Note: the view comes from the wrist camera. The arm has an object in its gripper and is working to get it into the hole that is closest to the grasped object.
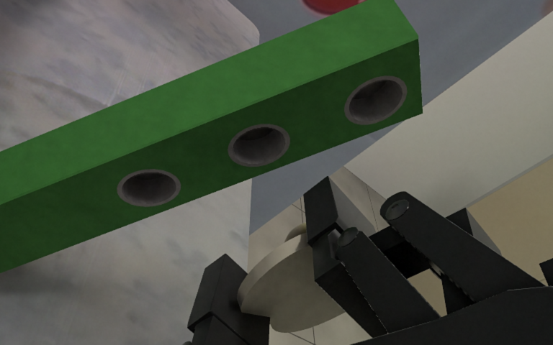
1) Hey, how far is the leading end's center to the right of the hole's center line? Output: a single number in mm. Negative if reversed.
4.9
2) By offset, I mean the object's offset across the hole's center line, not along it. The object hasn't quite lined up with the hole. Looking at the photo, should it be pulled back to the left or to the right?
It should be pulled back to the left.
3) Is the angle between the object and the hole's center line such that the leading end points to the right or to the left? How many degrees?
left, 8°
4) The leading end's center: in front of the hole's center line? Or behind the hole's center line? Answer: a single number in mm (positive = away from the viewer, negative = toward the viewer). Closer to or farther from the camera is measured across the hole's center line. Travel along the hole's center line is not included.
6.9
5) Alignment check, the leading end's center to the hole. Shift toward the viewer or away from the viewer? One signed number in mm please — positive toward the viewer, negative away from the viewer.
6.9
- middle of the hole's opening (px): [259, 146]
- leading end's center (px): [302, 230]
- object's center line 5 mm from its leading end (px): [310, 245]
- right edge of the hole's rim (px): [285, 139]
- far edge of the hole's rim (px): [264, 162]
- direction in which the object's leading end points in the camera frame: [-0.36, -0.72, 0.59]
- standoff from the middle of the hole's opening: 25.3 mm
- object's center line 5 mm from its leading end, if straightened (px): [307, 246]
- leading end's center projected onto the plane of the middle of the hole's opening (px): [280, 156]
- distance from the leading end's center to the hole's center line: 8.5 mm
